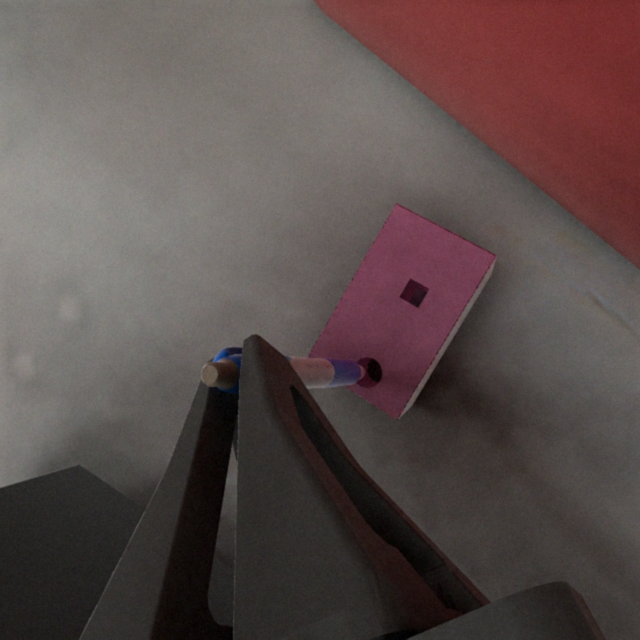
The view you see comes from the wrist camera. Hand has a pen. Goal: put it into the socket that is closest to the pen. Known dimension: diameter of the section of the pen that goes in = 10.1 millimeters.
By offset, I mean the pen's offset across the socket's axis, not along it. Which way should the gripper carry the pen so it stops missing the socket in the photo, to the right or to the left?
It should carry it to the right.

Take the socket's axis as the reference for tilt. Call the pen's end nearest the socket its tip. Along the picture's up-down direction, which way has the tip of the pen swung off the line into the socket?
Downward

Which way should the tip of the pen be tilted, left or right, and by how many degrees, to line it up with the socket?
Left, 1.9 degrees

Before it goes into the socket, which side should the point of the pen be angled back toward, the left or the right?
It should be angled back toward the left.

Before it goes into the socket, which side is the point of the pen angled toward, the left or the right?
It's angled toward the right.
